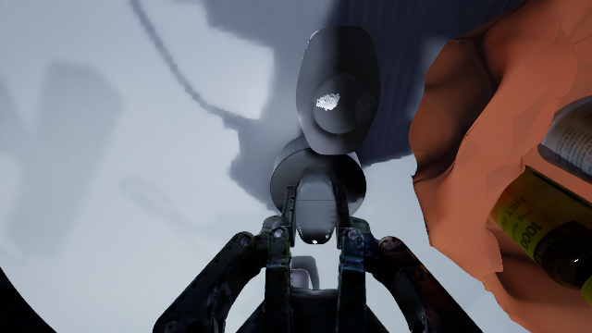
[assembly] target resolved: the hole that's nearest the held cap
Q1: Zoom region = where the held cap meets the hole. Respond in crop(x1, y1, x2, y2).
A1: crop(250, 120, 360, 230)
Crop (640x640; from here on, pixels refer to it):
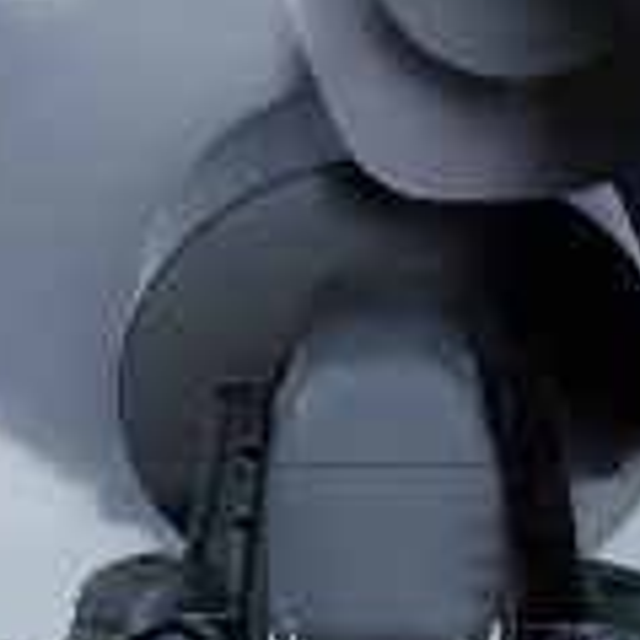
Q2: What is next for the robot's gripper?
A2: Swing the held cap's rear end 17 degrees away from the camera, pivoting on its leading end. Shift the held cap 2.3 mm right and 3.7 mm toward the camera. Then guide it straight in.
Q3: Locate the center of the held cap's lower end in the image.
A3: [381, 478]
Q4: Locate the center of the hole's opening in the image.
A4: [395, 413]
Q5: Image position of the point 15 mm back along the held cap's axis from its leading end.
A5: [382, 522]
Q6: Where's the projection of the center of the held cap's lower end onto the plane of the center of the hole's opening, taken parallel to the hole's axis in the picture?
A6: [379, 435]
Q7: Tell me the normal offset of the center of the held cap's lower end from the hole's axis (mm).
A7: 4.3
